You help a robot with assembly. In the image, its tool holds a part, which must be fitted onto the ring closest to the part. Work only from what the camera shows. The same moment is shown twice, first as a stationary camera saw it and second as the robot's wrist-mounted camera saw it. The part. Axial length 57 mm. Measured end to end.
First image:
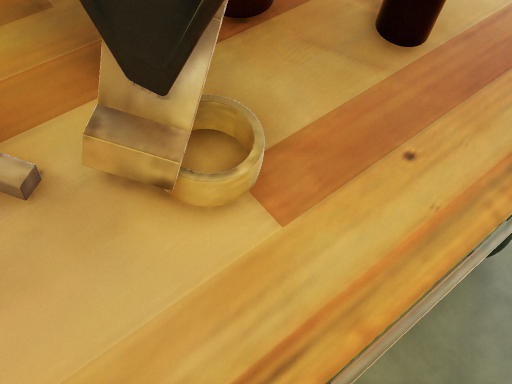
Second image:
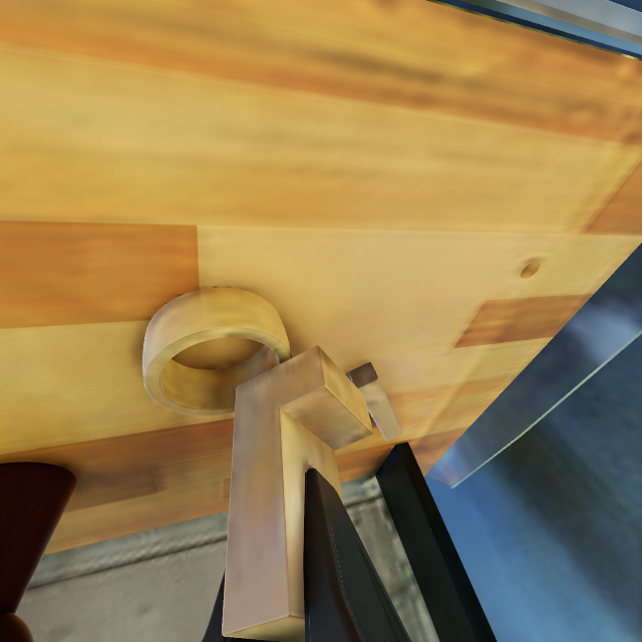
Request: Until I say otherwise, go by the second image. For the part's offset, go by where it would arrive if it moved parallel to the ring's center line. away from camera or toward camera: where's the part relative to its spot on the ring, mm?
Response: away from camera, 12 mm

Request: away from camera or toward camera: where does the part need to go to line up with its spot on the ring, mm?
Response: toward camera, 12 mm

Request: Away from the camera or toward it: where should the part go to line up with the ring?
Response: Toward it

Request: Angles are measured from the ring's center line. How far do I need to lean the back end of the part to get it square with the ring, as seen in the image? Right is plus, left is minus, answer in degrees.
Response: 9°

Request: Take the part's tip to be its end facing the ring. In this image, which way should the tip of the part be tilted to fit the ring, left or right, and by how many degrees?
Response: Left, 9 degrees

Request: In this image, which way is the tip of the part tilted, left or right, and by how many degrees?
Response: Right, 9 degrees

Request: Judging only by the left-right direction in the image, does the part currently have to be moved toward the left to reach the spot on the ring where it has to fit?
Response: Yes

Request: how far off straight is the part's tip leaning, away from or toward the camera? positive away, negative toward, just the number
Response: +6°

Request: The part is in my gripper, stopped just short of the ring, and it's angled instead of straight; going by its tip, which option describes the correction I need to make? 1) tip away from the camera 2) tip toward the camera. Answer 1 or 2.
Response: 2
